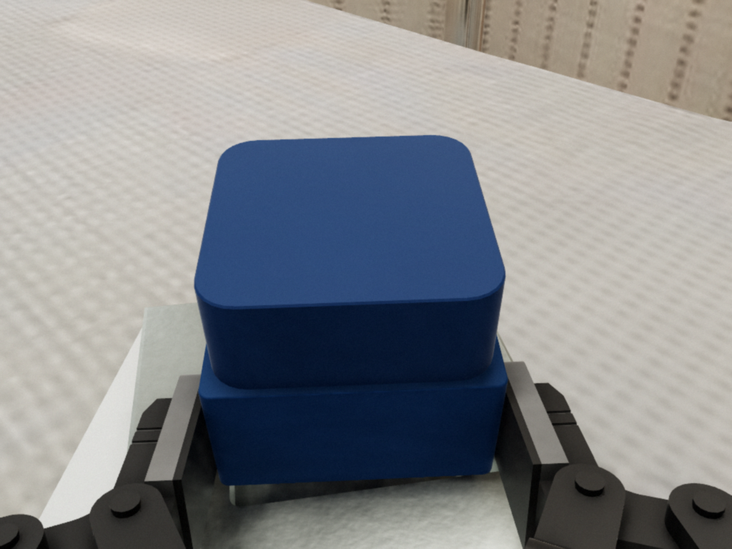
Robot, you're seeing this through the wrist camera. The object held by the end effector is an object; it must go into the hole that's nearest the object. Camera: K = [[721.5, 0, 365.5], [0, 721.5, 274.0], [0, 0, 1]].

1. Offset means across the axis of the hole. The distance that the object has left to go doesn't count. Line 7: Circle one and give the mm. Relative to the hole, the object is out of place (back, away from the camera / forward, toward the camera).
Forward, toward the camera, 3 mm
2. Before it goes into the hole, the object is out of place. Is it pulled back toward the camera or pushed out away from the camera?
Pulled back
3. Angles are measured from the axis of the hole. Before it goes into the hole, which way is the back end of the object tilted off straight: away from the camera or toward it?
The back end is tilted 6° toward the camera.
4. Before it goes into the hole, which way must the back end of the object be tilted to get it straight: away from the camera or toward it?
The back end must be tilted 6° away from the camera.
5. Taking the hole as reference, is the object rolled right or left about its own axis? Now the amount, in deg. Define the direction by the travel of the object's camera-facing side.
left, 7 degrees
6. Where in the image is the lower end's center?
(352, 375)
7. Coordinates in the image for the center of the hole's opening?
(353, 388)
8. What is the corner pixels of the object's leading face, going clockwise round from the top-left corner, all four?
(241, 297), (455, 290), (493, 474), (218, 486)
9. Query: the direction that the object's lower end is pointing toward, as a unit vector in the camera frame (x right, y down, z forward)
[0.01, 0.76, 0.66]
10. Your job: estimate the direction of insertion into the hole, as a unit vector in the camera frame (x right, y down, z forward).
[-0.01, 0.82, 0.57]
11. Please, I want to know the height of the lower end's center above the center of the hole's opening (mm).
7 mm
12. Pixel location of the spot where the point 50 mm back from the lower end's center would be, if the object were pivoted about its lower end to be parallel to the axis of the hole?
(352, 210)
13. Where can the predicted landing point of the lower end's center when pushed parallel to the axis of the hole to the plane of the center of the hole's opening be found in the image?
(352, 395)
